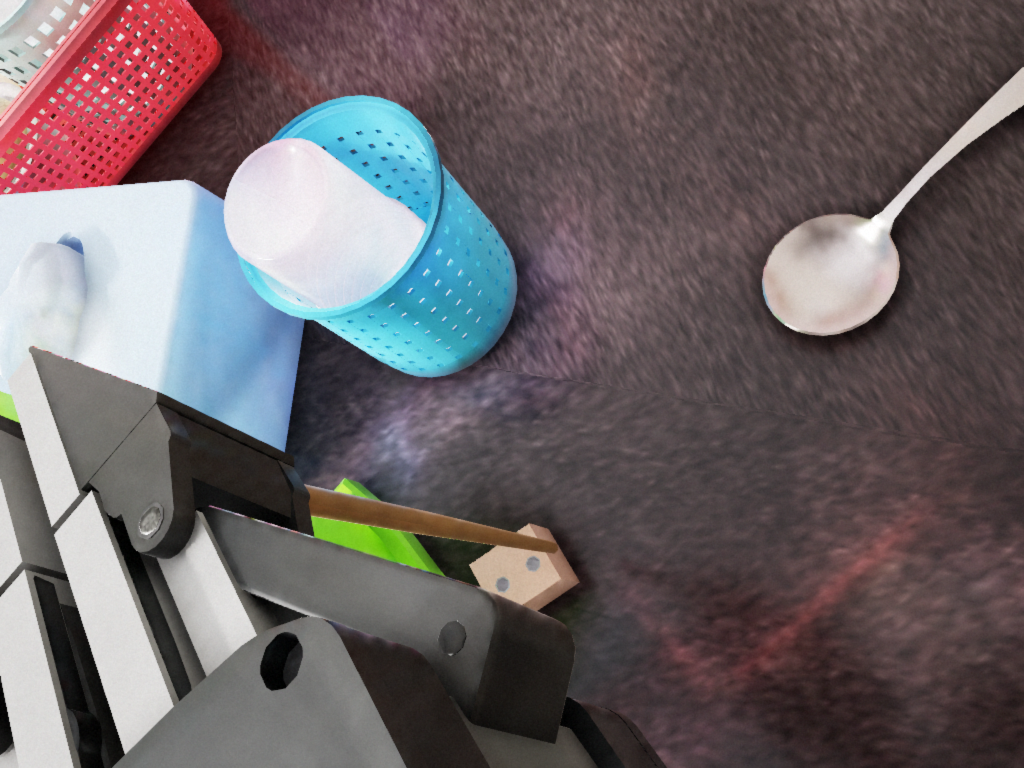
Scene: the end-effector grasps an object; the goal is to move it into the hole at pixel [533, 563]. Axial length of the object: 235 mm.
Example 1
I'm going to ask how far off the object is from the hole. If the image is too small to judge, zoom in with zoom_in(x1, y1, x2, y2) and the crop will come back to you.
zoom_in(500, 430, 660, 590)
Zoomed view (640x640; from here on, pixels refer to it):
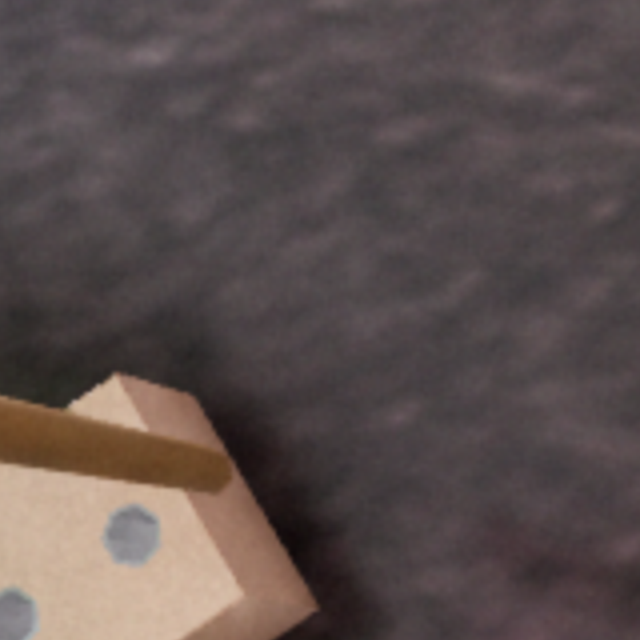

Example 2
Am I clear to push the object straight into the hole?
No. Shift the object 7.6 mm down in the image and 15.8 mm farther from the camera. Then slide it straight in.
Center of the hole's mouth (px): [132, 535]
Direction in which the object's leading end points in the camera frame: [0.37, 0.22, 0.90]
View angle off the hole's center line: 21°
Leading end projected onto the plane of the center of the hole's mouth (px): [292, 492]
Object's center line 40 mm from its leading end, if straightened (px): [56, 432]
